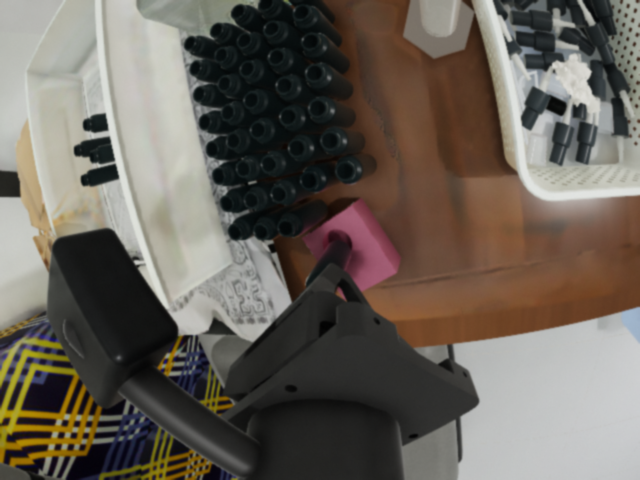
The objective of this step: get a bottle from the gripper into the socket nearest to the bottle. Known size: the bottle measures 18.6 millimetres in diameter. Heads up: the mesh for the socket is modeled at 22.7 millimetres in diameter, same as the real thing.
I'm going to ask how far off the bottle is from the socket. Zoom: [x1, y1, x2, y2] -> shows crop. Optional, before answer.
[290, 190, 390, 290]
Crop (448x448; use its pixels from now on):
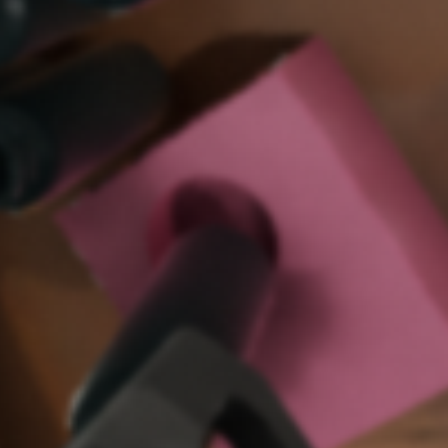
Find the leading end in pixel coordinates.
(218, 278)
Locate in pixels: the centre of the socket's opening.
(211, 243)
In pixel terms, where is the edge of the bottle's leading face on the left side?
(162, 273)
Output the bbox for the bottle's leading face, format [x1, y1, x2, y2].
[162, 223, 276, 330]
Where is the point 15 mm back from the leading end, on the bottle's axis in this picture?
(199, 314)
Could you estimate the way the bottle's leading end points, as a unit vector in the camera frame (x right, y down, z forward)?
[0.25, -0.34, 0.91]
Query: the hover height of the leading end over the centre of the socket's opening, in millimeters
5.2 mm
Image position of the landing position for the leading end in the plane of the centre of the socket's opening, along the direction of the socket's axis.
(227, 268)
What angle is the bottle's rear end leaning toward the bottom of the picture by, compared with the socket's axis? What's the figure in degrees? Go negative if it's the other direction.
3
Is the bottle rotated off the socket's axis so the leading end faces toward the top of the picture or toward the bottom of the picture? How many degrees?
up, 3°
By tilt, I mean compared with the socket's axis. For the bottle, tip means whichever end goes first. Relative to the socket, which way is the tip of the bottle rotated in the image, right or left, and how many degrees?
Left, 5 degrees
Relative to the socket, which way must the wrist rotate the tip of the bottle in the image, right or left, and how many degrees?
Right, 5 degrees
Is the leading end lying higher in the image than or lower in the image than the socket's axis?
lower
